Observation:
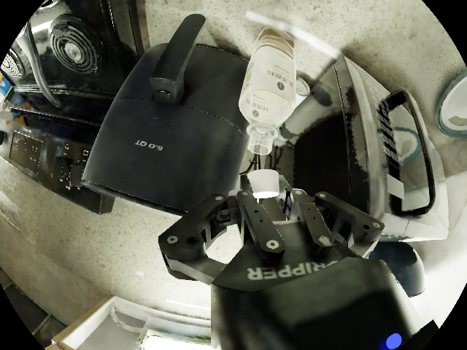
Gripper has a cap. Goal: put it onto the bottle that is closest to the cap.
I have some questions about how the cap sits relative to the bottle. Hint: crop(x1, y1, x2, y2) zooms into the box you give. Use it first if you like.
crop(220, 130, 320, 230)
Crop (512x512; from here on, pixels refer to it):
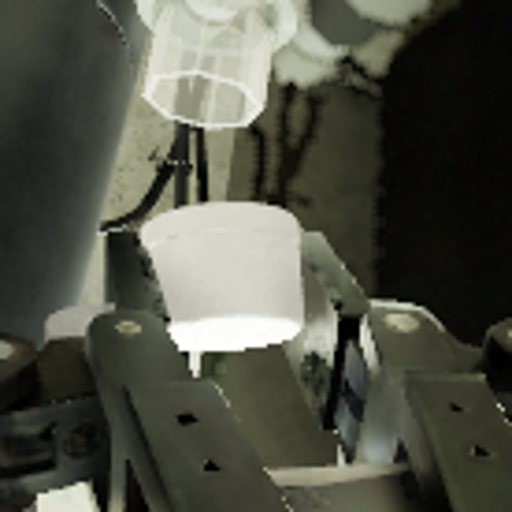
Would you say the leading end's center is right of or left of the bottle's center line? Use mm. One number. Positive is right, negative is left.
+6.9
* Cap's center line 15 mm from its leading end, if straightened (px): (205, 308)
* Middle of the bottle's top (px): (202, 101)
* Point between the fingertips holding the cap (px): (210, 280)
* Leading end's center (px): (218, 229)
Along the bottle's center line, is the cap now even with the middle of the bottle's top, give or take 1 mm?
No
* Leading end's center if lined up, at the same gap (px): (182, 223)
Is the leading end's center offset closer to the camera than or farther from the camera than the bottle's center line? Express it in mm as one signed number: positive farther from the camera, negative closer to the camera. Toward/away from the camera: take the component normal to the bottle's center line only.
-0.2
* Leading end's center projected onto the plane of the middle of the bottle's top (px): (237, 106)
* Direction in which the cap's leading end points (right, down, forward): [-0.01, -0.95, 0.31]
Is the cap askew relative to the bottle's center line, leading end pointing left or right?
Left
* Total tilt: 12 degrees
